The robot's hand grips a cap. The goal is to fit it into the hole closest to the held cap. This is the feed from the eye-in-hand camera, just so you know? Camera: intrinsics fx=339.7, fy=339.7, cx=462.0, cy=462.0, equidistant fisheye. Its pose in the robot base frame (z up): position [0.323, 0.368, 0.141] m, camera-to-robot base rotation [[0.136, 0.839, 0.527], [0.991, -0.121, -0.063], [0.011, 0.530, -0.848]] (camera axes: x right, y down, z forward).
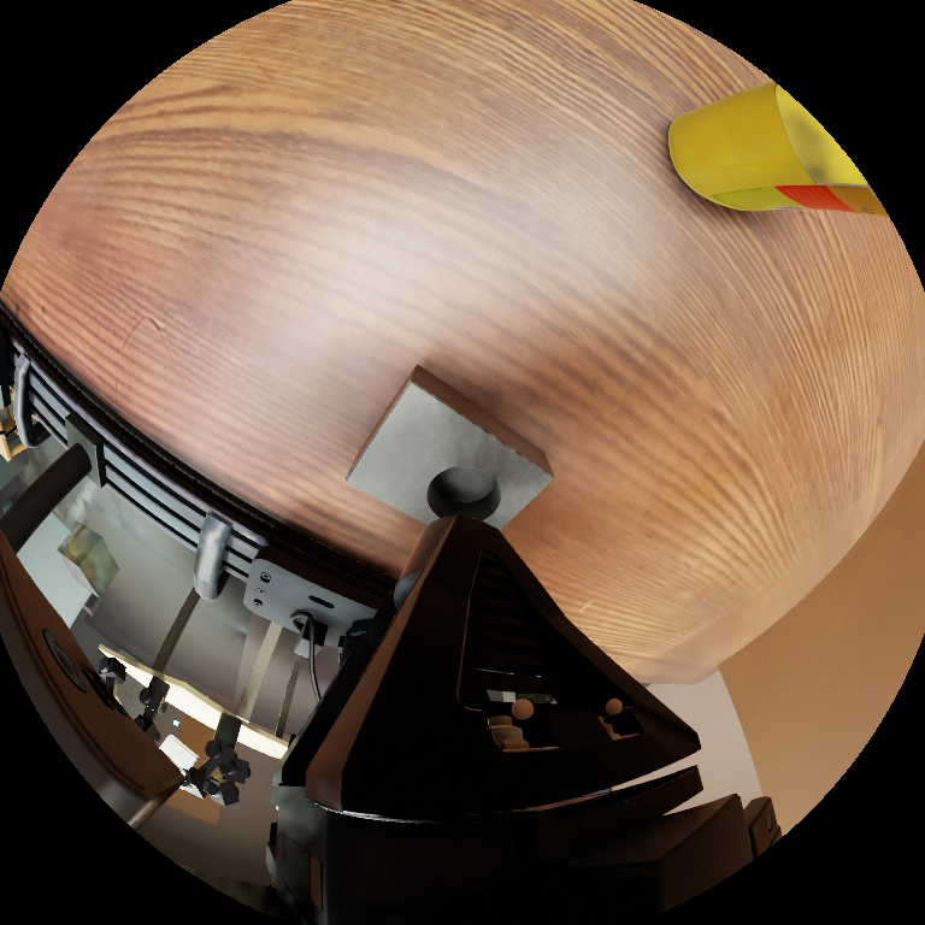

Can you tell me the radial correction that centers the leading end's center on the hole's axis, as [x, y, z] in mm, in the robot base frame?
[6.9, -0.3, 0.0]

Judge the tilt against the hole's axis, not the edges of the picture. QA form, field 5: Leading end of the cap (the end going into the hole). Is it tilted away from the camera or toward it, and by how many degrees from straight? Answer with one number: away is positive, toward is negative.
8°

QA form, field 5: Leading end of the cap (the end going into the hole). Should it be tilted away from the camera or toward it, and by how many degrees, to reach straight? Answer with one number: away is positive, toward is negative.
-8°

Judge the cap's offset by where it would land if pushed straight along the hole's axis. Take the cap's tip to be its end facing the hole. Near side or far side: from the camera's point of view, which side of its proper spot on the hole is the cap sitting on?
Near side

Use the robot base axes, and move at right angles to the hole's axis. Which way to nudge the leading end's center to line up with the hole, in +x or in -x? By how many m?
+x, 0.0069 m

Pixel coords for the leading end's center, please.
(463, 555)

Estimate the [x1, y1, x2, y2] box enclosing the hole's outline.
[426, 465, 500, 524]

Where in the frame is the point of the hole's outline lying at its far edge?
(464, 524)

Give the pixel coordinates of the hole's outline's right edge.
(501, 496)

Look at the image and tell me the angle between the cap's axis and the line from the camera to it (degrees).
42°

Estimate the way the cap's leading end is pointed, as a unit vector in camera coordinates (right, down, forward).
[0.20, -0.41, 0.89]

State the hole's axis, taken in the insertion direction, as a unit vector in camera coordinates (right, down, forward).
[-0.01, -0.53, 0.85]

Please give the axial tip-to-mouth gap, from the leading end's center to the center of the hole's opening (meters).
0.0408 m

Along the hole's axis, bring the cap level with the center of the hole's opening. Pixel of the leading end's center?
(462, 484)
